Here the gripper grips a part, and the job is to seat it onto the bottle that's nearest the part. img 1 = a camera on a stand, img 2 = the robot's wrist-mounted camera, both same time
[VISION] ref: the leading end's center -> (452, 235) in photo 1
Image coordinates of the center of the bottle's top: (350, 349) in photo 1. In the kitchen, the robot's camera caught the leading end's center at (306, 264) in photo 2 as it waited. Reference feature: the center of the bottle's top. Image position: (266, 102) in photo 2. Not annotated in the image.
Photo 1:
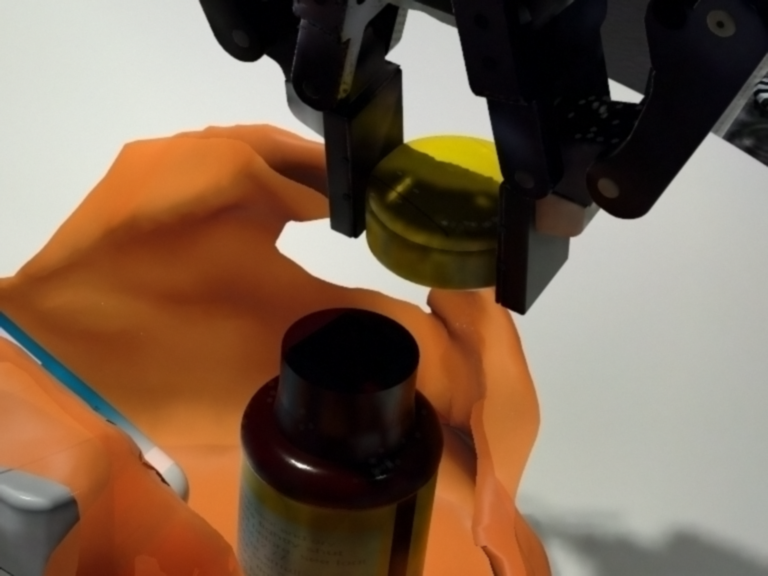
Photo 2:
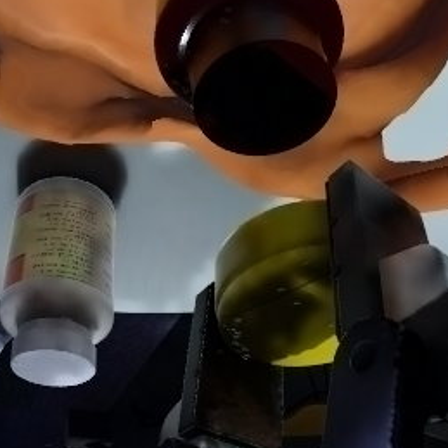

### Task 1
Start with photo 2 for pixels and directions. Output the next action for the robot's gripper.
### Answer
Swing the part's rear end 2 deg right and 3 deg away from the camera, pivoting on its leading end. Move the part 21.9 mm toward the camera. Then push it straight on.
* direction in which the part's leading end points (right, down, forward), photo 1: [-0.05, 0.77, 0.63]
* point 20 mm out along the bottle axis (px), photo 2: (282, 163)
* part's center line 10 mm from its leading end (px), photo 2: (314, 302)
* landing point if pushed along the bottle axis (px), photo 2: (282, 168)
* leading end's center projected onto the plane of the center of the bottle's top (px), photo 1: (438, 339)

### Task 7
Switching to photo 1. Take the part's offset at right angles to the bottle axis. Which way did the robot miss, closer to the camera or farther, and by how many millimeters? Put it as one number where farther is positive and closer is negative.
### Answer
+8.0 mm
